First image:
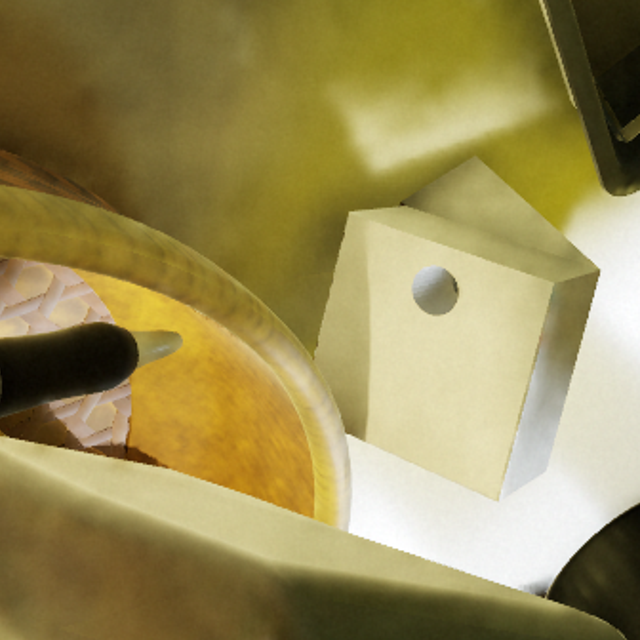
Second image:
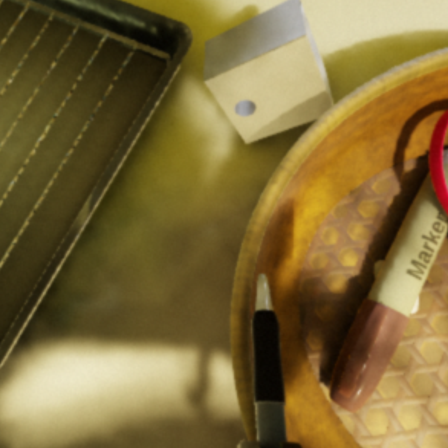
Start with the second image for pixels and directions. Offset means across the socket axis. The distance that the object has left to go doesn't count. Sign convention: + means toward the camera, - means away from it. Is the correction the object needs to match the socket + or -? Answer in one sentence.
The correction is +.
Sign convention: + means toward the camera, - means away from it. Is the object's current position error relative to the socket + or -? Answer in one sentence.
The error is -.
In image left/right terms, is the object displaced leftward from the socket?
No
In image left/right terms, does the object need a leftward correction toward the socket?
Yes
